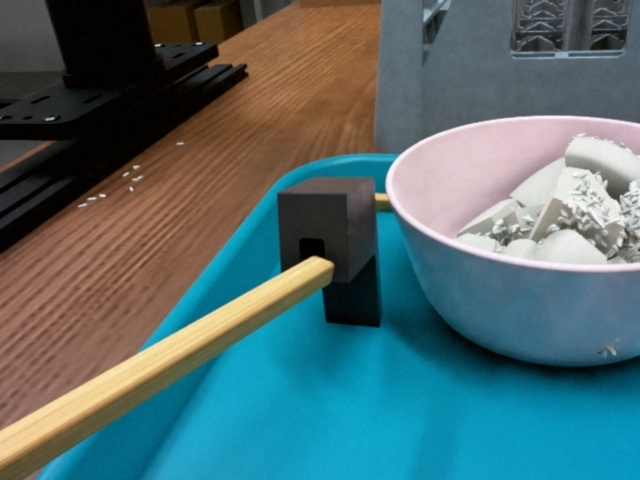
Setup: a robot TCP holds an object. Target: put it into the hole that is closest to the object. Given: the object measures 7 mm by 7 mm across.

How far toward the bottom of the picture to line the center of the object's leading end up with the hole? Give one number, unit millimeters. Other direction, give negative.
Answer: -3.4
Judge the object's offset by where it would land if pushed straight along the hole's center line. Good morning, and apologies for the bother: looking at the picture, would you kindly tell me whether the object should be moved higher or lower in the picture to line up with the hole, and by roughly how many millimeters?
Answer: Higher, by 3.4 mm
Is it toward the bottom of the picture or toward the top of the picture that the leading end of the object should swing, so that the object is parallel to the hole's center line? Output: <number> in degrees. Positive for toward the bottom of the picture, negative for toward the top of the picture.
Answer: +4
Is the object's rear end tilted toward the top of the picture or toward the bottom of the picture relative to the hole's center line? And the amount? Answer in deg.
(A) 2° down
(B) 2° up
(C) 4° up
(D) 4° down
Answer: D
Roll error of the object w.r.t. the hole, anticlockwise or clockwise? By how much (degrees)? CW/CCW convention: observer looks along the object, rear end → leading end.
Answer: 15° clockwise
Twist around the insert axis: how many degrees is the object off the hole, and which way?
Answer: 15°, clockwise
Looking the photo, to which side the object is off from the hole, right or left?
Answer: Right
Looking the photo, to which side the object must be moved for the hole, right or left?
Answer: Left
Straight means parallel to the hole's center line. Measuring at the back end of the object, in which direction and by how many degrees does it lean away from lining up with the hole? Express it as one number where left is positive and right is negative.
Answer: +13°
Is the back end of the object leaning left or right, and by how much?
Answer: Left, 13°
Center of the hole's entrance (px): [312, 251]
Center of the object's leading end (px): [323, 268]
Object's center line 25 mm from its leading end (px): [272, 299]
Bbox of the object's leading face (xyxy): [310, 253, 336, 284]
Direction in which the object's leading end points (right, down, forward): [0.51, -0.27, 0.82]
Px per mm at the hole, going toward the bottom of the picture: 3.3
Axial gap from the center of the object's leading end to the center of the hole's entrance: 5.0 mm
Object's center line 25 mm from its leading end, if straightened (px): [293, 296]
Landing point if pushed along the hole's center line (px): [328, 264]
